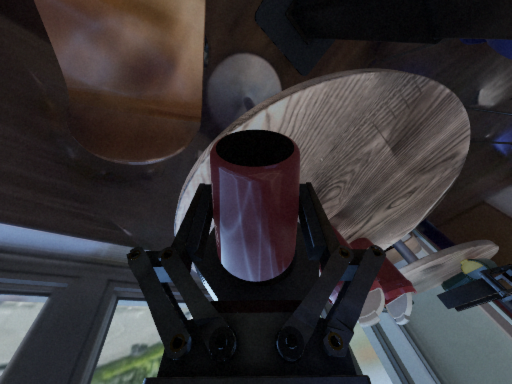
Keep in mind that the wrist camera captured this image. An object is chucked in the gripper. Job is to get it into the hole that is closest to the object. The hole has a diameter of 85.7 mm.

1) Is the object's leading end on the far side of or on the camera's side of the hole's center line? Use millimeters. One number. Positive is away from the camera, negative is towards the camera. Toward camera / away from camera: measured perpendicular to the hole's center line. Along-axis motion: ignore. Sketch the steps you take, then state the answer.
Leading end at [256, 241], hole at [261, 249]
Gap along the axis ≈ 26.8 mm
Pushed straight in, it lands at [255, 254]
Its miss has a component of 6.4 px towards the camera
Scale that way ≈ 0.76 px/mm
Offset = 6.4 / 0.76 = 8.4 mm
So: -8.4
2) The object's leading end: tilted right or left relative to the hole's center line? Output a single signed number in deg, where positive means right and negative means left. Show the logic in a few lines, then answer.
Leading end at [256, 241]
50 mm back along its center line: [255, 209]
If it were straight, that would be at [258, 209]
The difference has a component of 3.2 px left
At about 1.11 px/mm, that's 3.2 / 1.11 = 2.9 mm
Its tail end leans asin(2.9 / 50) = 3° that way, so its leading end points right
So: 3
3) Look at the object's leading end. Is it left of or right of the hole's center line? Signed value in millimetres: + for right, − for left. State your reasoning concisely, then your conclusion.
Leading end at [256, 241], hole at [261, 249]
Gap along the axis ≈ 26.8 mm
Pushed straight in, it lands at [255, 254]
Its miss has a component of 5.6 px left
Scale that way ≈ 0.84 px/mm
Offset = 5.6 / 0.84 = 6.7 mm
So: -6.7
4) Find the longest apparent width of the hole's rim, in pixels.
72 px
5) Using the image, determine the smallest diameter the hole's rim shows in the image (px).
64 px
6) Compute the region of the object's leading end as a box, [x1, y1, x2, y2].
[217, 212, 295, 281]
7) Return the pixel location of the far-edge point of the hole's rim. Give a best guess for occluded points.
[263, 221]
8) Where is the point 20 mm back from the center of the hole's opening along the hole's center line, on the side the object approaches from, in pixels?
[262, 239]
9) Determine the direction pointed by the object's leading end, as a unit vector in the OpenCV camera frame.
[0.01, 0.75, 0.66]
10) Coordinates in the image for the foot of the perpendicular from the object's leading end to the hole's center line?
[262, 235]
